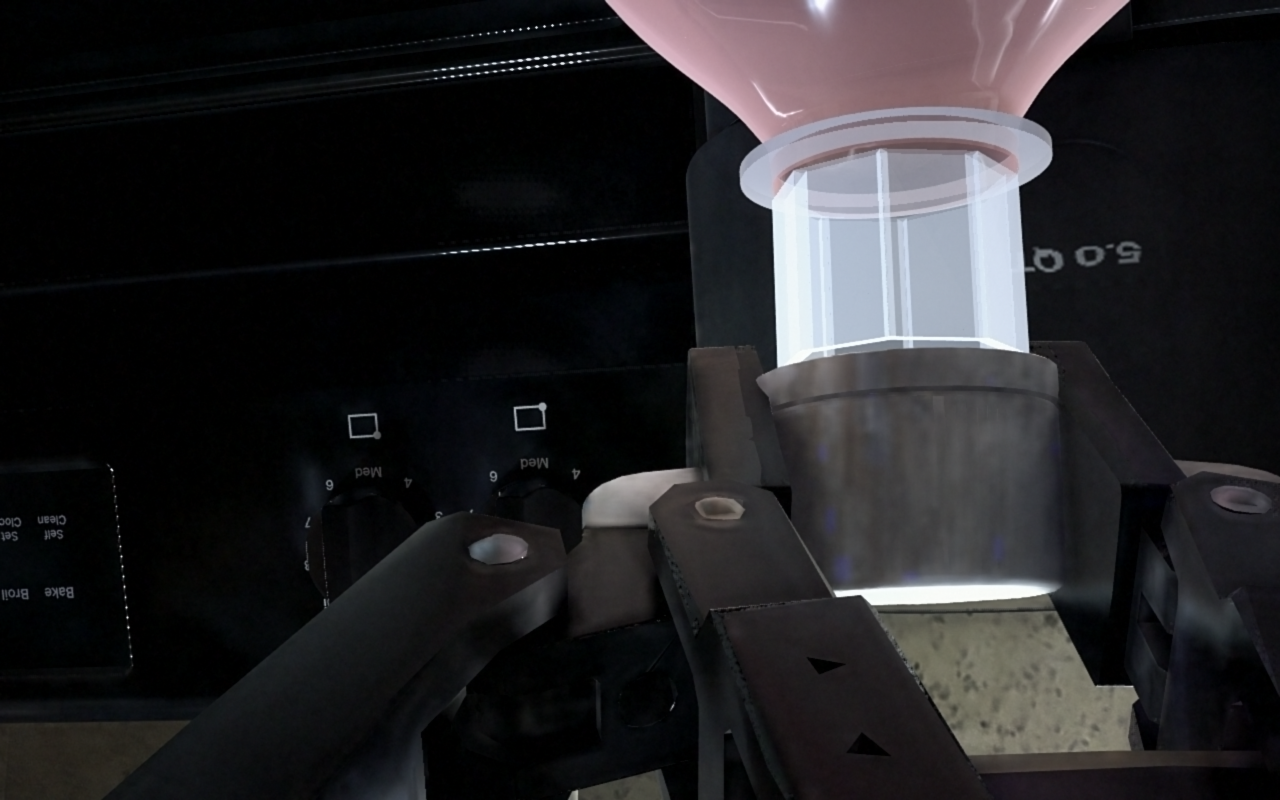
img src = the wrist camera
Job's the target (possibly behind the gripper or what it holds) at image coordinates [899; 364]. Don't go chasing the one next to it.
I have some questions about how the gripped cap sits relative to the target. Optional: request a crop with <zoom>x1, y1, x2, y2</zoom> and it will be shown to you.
<zoom>660, 130, 1180, 650</zoom>
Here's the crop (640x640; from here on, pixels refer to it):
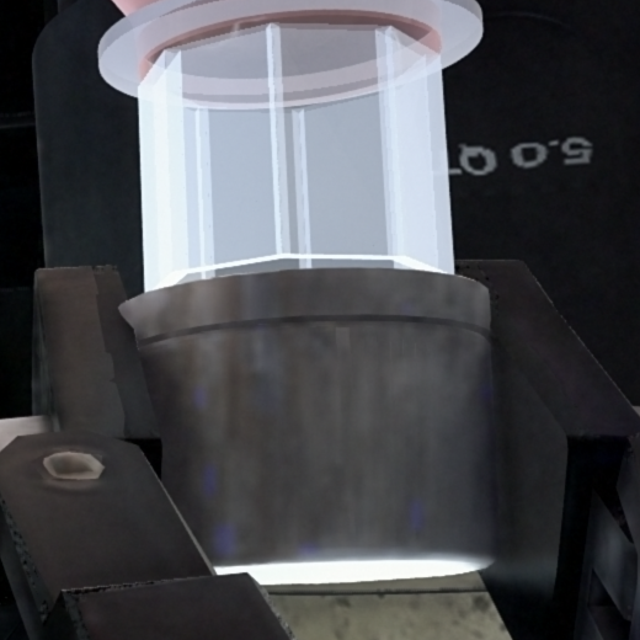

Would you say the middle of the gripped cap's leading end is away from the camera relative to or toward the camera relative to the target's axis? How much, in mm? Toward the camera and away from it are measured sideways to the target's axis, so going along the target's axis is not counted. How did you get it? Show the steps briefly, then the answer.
Leading end at [297, 302], target at [294, 288]
Gap along the axis ≈ 1.6 mm
Pushed straight on, it lands at [296, 283]
Its miss has a component of 4.1 px toward the camera
Scale that way ≈ 2.39 px/mm
Offset = 4.1 / 2.39 = 1.7 mm
Final answer: toward, 1.7 mm

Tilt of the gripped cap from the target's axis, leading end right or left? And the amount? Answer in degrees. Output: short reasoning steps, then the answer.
Leading end at [297, 302]
20 mm back along its center line: [312, 534]
If it were straight, that would be at [309, 534]
The difference has a component of 2.3 px right
At about 12.06 px/mm, that's 2.3 / 12.06 = 0.2 mm
Its rear end leans asin(0.2 / 20) = 1° that way, so its leading end points left
Final answer: left, 1°

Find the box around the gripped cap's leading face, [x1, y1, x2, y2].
[113, 258, 487, 338]

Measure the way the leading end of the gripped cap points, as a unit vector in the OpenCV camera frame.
[-0.03, -0.98, 0.20]

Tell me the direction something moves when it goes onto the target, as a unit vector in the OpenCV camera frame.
[-0.02, -0.98, 0.19]

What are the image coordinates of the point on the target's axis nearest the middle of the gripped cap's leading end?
[295, 306]
